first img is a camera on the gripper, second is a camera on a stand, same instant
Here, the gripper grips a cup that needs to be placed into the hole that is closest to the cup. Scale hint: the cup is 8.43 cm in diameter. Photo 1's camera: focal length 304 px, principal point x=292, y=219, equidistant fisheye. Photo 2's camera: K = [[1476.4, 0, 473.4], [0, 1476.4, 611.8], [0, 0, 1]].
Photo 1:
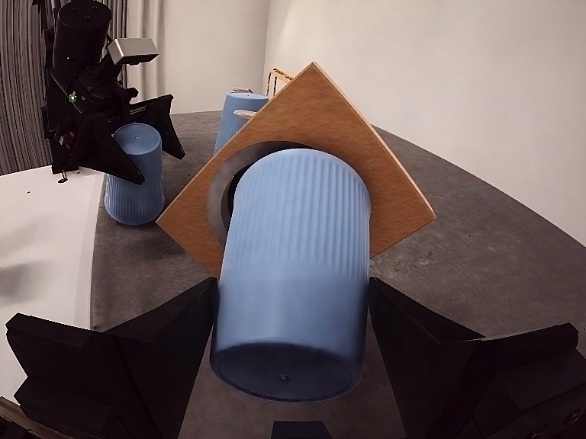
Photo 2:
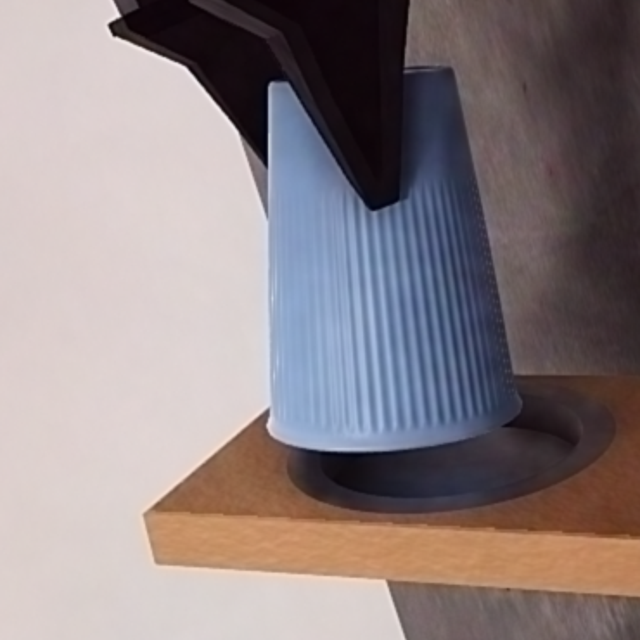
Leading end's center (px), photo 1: x=301, y=211
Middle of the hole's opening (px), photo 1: x=282, y=220
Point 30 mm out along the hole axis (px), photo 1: x=272, y=246
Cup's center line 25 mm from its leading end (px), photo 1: x=299, y=237
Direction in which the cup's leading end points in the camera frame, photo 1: [0.08, -0.59, 0.80]
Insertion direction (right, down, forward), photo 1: [0.16, -0.51, 0.84]
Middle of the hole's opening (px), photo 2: x=450, y=440
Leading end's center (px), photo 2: x=395, y=416
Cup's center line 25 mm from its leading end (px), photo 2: x=388, y=341
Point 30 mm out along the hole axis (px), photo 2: x=438, y=354
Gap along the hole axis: 8.1 mm
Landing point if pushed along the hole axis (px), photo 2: x=398, y=439
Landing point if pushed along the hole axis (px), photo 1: x=303, y=205
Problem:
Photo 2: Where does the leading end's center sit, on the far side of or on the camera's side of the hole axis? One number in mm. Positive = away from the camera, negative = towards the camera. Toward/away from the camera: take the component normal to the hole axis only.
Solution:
+8.0
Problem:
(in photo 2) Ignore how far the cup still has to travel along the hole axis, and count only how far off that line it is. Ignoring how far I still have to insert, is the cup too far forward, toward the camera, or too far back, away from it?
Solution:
It's too far back.
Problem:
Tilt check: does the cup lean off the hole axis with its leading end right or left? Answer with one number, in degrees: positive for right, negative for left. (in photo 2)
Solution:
-3
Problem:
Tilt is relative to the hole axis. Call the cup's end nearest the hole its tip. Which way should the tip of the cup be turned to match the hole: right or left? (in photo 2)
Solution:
Right
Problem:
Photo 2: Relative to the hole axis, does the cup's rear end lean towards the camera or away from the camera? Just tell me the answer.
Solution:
Away
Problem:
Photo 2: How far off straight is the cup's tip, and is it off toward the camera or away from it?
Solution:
6°, toward the camera
